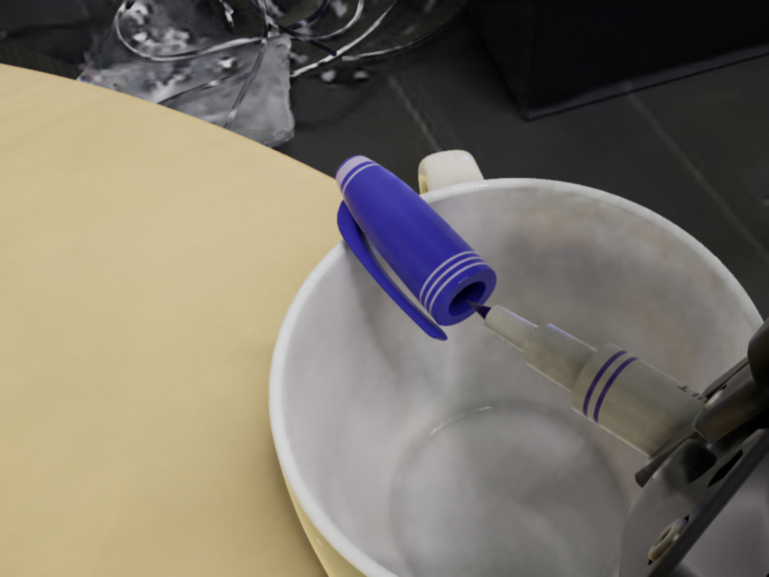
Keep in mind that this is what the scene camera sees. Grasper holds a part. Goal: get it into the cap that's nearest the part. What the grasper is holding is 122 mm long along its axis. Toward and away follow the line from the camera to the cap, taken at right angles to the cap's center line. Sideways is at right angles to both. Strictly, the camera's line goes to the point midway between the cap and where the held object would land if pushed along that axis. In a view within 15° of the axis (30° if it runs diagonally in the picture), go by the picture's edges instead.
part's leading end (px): (465, 299)
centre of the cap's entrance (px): (467, 298)
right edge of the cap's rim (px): (484, 283)
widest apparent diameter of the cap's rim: 47 px
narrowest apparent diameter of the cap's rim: 20 px
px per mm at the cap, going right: 4.3
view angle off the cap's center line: 65 deg
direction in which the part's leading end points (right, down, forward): [-0.71, -0.45, 0.54]
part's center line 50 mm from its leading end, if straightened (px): (616, 467)
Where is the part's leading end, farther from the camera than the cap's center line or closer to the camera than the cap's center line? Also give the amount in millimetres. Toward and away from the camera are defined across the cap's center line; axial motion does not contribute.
closer, 9 mm
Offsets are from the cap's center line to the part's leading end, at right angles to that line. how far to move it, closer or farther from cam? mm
farther, 9 mm
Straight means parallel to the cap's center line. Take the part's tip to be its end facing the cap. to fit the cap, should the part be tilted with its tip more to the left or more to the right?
right
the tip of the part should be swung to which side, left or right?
right
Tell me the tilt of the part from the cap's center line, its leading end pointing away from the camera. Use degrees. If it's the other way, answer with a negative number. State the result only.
4
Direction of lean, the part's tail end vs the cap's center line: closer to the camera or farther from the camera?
closer
